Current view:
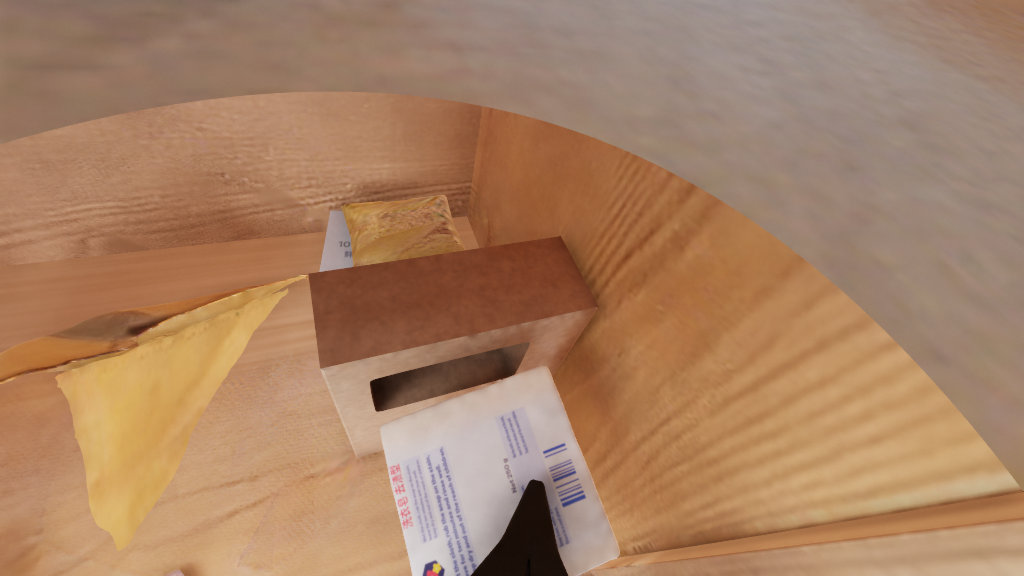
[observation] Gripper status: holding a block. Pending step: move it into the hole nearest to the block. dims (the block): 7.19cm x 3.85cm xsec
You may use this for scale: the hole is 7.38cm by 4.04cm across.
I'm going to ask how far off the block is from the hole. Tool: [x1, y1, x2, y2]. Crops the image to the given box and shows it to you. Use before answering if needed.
[270, 220, 610, 560]
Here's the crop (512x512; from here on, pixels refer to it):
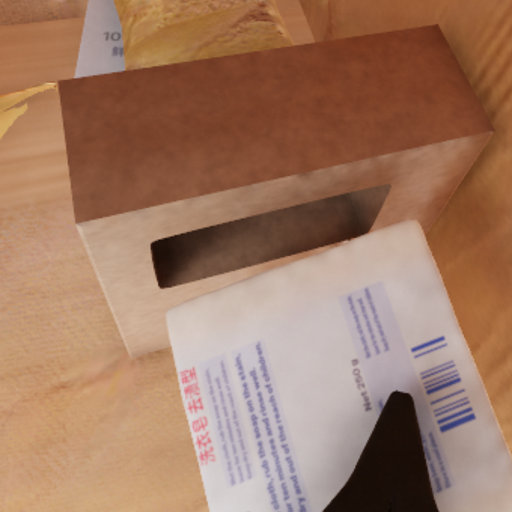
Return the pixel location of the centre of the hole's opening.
x=274, y=237
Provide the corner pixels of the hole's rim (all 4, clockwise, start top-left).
x=148, y=240, x=394, y=181, x=368, y=234, x=158, y=291
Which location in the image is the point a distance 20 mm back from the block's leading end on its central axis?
x=320, y=336
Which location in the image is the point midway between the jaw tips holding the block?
x=398, y=408
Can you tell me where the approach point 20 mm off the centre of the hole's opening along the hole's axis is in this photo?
x=292, y=297
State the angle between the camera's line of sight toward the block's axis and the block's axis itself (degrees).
80
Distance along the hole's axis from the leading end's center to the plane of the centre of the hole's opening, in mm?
15.7 mm
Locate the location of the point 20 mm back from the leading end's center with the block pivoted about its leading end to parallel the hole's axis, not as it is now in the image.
x=319, y=335
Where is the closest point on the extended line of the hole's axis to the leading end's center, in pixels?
x=288, y=283
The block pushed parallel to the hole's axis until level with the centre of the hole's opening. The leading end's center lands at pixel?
x=283, y=220
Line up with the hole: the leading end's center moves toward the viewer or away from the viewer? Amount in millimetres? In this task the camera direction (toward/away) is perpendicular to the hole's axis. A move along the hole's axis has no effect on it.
11.1 mm away
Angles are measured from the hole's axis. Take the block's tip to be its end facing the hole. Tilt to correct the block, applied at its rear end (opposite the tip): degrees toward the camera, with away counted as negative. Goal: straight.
8°
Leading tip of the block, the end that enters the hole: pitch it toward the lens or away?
Away
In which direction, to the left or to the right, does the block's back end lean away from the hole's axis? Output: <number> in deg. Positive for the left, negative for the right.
-1
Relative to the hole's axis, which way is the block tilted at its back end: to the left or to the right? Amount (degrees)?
1 deg right
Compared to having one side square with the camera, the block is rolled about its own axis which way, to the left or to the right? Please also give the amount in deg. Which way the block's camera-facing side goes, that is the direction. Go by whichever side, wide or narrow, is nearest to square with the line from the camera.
4 deg left
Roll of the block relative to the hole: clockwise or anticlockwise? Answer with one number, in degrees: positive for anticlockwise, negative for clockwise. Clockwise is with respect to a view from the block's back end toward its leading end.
16
